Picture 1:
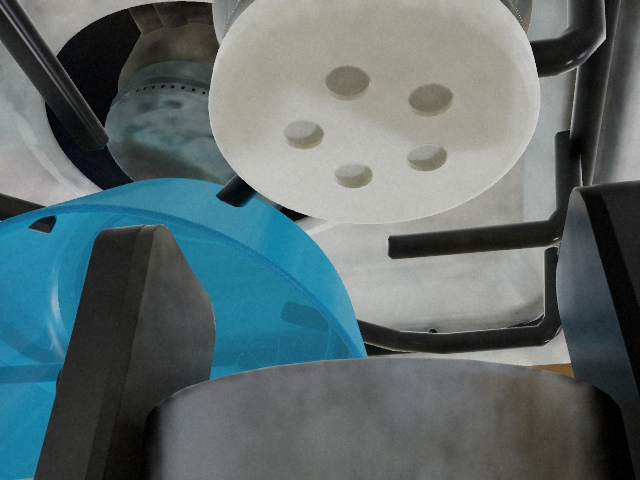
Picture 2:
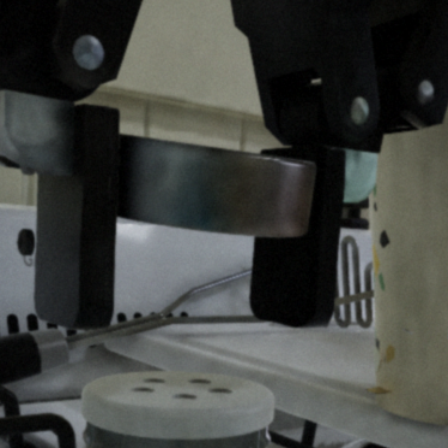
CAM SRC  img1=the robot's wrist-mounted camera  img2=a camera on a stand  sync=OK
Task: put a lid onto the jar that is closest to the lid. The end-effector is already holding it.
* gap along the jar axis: 34 mm
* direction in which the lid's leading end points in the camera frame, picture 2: [-0.14, 0.97, 0.22]
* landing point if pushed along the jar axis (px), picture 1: [371, 158]
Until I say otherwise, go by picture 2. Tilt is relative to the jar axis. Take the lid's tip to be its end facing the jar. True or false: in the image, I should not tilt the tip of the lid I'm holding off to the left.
True
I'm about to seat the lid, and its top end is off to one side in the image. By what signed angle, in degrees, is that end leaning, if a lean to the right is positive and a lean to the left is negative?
4°
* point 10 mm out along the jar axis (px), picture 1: [373, 198]
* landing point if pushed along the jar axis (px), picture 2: [188, 392]
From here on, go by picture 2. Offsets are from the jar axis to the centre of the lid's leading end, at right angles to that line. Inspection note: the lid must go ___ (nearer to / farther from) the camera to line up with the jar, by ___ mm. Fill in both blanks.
Farther from, 4 mm
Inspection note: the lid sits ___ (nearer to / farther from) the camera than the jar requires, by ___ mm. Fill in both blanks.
Nearer to, 4 mm
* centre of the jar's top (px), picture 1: [371, 133]
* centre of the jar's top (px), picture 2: [180, 387]
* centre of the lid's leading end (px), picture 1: [377, 427]
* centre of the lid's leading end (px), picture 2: [196, 219]
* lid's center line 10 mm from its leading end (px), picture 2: [202, 167]
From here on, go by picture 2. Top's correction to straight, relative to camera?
6° away from the camera.
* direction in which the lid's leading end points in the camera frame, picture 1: [0.00, -0.88, 0.47]
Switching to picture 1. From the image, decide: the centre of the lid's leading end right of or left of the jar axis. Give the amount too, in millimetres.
0 mm
